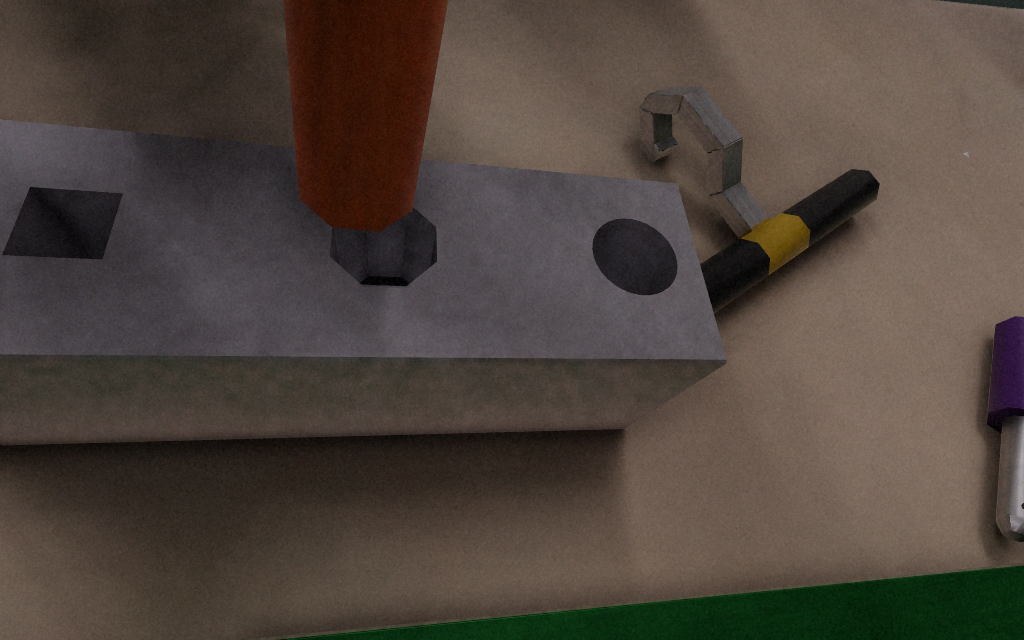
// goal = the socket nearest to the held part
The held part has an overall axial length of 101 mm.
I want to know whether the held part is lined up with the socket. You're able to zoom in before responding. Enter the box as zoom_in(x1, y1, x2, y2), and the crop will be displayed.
zoom_in(110, 0, 620, 510)
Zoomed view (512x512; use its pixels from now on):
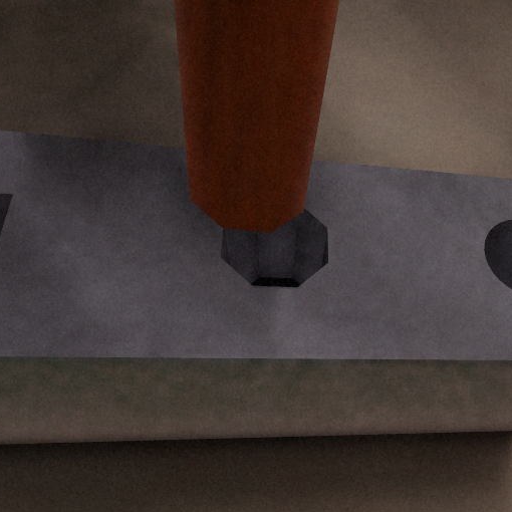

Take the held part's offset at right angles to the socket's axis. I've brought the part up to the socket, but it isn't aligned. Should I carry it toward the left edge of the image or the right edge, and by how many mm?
The right edge, 3.9 mm

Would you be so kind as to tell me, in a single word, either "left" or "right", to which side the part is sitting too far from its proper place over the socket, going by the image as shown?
left

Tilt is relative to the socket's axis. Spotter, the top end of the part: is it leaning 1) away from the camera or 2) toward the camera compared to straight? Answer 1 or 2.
1

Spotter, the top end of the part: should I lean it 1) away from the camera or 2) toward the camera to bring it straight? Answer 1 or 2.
2

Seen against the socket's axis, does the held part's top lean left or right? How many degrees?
4 degrees right

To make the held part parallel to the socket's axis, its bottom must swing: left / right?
Right

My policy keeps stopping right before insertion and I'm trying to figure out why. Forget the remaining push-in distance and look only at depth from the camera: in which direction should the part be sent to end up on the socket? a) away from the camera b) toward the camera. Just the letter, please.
a
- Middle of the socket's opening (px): (276, 242)
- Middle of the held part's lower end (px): (249, 191)
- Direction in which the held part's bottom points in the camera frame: [-0.27, 0.52, 0.81]
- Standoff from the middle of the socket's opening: 16.5 mm
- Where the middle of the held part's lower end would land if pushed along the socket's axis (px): (253, 255)
